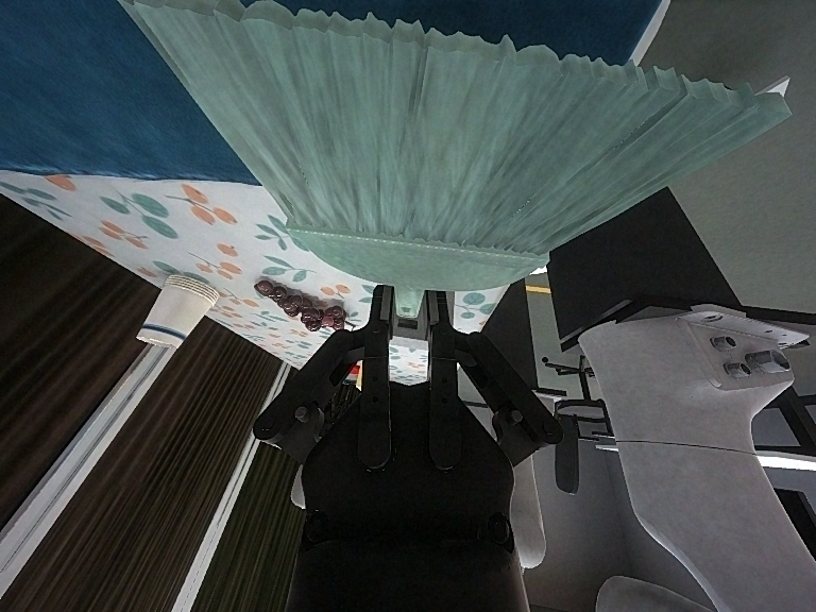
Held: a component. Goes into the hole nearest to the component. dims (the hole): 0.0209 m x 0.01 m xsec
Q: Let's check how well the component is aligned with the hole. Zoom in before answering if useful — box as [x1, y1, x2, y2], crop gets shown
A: [340, 240, 460, 360]
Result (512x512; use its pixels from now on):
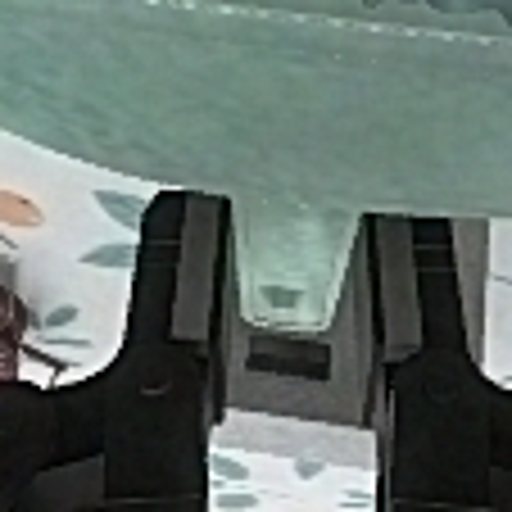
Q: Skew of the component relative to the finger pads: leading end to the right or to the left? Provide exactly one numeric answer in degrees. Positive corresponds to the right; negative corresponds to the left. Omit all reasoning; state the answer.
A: -2
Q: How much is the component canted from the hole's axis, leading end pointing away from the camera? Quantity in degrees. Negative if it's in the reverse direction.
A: 11
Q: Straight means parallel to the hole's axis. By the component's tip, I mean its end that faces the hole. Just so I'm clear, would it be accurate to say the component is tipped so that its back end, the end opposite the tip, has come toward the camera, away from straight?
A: Yes
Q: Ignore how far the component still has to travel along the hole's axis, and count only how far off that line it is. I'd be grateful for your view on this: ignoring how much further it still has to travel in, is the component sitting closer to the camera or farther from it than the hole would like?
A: closer
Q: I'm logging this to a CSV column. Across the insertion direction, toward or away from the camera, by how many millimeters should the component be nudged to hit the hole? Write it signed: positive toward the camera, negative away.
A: -2.4
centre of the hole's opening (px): [288, 356]
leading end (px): [286, 312]
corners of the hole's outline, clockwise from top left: [248, 331], [333, 344], [328, 381], [242, 368]
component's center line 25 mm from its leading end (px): [292, 279]
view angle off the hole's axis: 24 degrees
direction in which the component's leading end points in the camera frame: [-0.05, 0.29, 0.95]
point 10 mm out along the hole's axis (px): [291, 338]
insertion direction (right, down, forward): [-0.07, 0.47, 0.88]
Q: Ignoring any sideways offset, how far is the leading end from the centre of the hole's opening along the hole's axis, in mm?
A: Unclear from this far: roughly 23 to 49 mm. A closer look would help.
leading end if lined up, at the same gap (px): [297, 304]
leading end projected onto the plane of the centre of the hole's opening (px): [278, 363]
